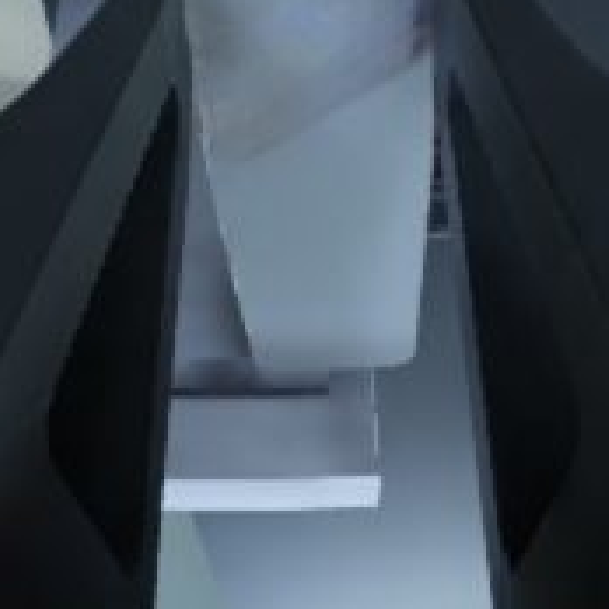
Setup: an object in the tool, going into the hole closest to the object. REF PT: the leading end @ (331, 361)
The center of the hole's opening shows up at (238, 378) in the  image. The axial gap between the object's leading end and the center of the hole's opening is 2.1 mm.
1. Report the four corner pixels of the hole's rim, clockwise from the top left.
(151, 358), (327, 356), (329, 396), (148, 397)

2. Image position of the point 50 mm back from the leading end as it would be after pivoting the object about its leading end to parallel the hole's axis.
(327, 209)

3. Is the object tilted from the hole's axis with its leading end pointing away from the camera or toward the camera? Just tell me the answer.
toward

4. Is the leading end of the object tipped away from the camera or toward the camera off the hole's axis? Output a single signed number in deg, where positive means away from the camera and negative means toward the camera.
-4

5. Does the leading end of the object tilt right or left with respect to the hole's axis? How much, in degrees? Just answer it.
0 degrees

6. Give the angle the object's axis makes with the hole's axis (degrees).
4 degrees
